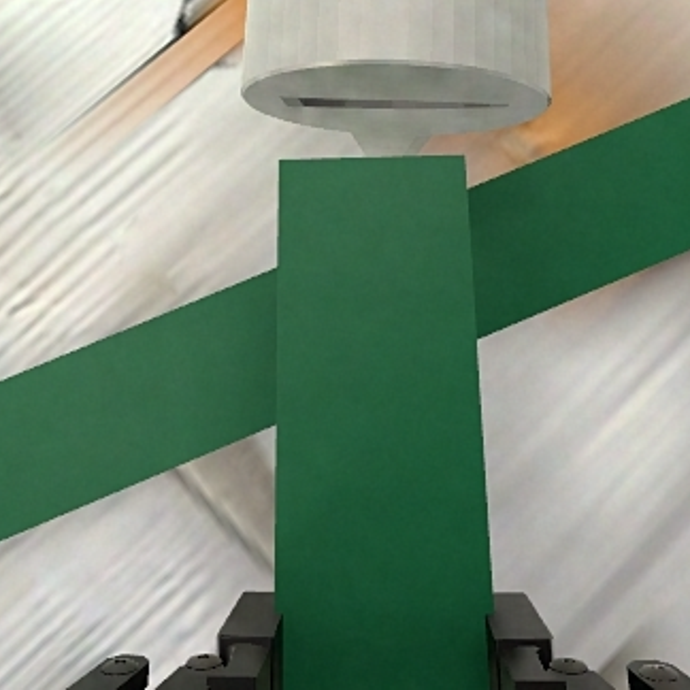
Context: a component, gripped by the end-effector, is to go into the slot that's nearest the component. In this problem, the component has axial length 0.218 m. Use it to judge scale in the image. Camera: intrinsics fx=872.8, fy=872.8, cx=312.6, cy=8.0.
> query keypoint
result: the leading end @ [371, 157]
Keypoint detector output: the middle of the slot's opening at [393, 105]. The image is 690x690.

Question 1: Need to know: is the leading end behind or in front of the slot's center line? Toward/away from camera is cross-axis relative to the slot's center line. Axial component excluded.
In front
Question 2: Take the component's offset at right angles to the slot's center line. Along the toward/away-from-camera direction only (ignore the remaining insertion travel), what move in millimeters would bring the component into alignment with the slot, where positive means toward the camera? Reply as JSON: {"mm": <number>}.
{"mm": -6}
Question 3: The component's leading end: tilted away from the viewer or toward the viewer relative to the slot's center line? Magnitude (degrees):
0°
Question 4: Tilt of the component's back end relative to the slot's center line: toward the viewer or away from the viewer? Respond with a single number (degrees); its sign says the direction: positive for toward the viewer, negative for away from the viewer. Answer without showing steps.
0
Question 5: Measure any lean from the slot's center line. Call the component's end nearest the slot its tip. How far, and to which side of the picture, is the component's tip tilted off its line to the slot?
3° to the left
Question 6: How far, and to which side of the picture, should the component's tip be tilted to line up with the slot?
3° to the right
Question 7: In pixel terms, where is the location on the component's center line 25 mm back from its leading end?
[375, 316]
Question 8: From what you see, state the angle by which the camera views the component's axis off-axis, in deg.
80°
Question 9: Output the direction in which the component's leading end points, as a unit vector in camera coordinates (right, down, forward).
[0.00, -0.94, 0.34]
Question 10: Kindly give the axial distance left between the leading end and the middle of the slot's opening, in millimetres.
10 mm
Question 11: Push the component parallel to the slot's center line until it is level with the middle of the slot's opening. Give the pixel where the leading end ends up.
[373, 96]
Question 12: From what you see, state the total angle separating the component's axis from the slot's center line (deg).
3°
